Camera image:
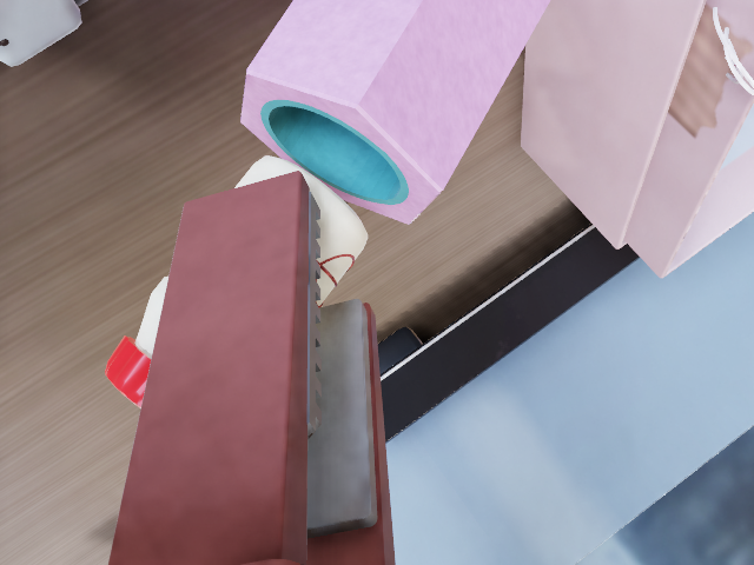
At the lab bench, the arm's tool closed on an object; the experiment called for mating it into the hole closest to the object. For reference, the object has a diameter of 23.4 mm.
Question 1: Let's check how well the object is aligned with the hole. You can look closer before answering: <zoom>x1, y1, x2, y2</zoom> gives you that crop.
<zoom>240, 30, 490, 280</zoom>
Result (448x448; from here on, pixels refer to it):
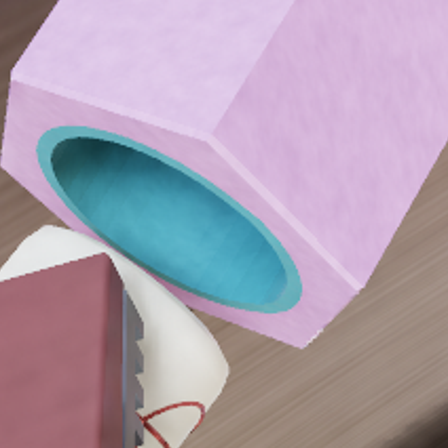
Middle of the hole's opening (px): (168, 224)
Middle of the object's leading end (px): (141, 294)
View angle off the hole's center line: 69°
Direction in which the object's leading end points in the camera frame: [0.60, -0.79, 0.15]
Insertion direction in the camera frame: [0.48, -0.84, 0.26]
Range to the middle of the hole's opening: 13.8 cm
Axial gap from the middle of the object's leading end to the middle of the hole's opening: 0.0049 m
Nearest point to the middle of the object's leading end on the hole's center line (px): (141, 267)
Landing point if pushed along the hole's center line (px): (166, 252)

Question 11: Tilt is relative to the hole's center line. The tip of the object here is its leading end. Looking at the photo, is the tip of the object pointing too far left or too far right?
It's pointing too far right.

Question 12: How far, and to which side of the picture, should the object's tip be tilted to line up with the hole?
6° to the left

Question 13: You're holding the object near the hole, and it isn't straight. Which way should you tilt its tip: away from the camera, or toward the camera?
away

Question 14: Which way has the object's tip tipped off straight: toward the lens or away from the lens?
Toward the lens, by 8°.

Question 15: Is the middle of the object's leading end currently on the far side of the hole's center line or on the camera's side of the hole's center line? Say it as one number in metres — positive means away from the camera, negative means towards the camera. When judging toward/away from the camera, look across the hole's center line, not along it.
+0.0063
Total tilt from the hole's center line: 10°
